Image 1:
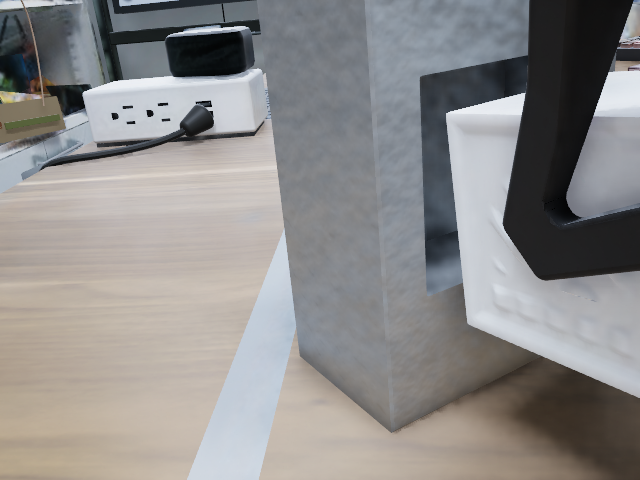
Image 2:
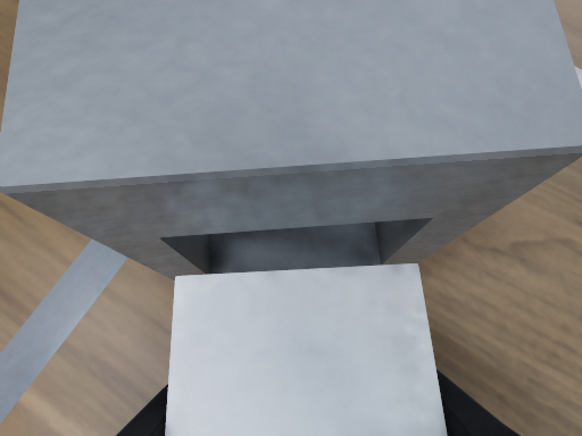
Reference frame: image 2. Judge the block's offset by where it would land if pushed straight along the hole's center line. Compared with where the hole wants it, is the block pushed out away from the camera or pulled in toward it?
Pushed out
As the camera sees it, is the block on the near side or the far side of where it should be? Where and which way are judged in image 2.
the far side
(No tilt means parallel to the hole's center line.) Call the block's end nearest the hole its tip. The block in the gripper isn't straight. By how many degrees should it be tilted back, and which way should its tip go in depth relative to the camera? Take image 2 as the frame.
6.0°, tip toward the camera
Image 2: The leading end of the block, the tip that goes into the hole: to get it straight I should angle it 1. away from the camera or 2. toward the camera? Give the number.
2
